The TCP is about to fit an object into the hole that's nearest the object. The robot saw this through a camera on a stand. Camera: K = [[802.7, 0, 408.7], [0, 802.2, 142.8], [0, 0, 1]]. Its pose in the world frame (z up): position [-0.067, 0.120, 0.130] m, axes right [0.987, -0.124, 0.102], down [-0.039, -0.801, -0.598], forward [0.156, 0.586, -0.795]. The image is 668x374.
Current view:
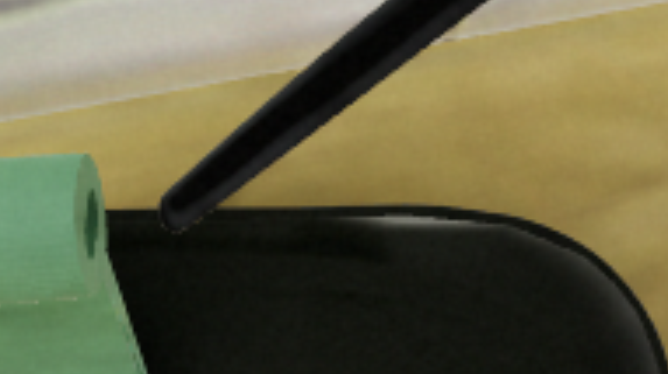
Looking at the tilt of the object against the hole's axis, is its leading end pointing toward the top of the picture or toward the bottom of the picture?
down

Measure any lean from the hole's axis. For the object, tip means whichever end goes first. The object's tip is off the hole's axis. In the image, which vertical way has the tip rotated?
Down

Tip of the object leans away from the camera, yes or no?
Yes

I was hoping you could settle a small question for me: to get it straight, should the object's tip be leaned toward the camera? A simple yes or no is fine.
Yes

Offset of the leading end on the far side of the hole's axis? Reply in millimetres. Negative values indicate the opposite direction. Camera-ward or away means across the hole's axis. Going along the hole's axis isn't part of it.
-5.0

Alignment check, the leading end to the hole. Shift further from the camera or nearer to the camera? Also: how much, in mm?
5.0 mm further

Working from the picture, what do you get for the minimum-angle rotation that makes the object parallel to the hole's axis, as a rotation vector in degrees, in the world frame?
[-1, 35, -17]

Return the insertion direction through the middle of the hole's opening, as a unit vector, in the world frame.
[-1.00, -0.03, 0.00]

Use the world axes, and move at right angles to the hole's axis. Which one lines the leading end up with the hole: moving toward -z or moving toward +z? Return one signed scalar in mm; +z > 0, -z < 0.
-4.1

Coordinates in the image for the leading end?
(162, 220)

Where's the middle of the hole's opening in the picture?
(91, 224)

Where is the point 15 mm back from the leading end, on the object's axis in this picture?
(291, 118)

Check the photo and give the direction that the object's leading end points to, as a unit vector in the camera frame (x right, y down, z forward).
[-0.79, 0.60, 0.15]

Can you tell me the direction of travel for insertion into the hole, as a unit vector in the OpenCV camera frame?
[-0.98, 0.07, -0.18]

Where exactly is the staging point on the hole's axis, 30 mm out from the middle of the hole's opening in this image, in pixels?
(407, 199)

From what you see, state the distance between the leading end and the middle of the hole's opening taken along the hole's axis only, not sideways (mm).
7.0

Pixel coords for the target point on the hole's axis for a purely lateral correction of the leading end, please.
(169, 217)

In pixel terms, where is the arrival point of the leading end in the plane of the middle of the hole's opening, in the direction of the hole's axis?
(79, 227)

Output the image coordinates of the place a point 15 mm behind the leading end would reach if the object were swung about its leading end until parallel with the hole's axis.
(331, 207)
